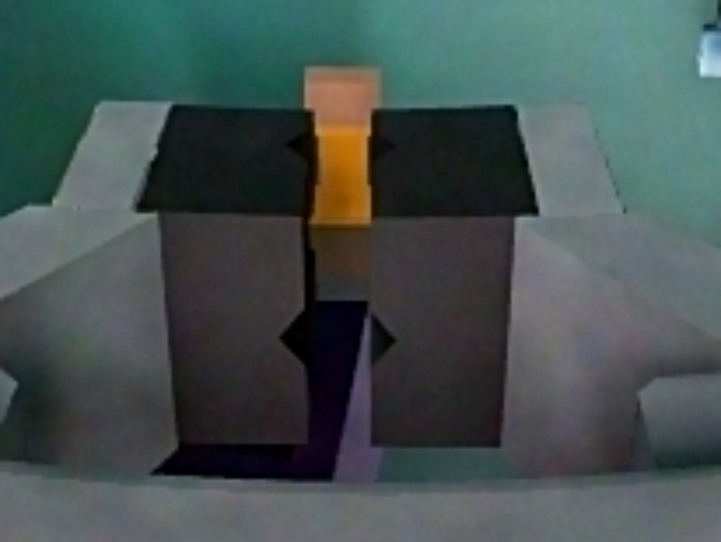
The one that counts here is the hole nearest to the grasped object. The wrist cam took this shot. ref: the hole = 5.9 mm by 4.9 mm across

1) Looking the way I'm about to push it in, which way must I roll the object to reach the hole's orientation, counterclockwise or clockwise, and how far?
Clockwise, 8°.
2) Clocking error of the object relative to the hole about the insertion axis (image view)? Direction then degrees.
CCW 8 deg
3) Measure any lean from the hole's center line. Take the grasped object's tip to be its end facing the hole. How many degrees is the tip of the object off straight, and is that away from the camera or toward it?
13°, toward the camera
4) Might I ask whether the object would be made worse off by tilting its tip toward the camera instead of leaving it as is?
Yes
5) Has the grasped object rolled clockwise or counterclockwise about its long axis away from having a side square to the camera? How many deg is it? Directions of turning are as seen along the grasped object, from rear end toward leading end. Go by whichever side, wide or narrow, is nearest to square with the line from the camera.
clockwise, 2°
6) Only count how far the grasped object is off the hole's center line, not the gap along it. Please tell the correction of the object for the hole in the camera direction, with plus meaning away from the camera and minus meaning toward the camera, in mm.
-2.3 mm
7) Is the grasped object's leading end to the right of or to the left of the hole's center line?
right
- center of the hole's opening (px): (260, 430)
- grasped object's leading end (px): (344, 282)
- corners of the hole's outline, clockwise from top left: (230, 401), (302, 411), (291, 460), (217, 449)
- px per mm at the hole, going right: 12.7
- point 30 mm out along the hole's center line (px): (230, 186)
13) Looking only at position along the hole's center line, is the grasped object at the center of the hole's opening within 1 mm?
no
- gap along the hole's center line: 16.3 mm
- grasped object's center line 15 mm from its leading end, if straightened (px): (339, 141)
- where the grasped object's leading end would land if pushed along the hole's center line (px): (348, 401)
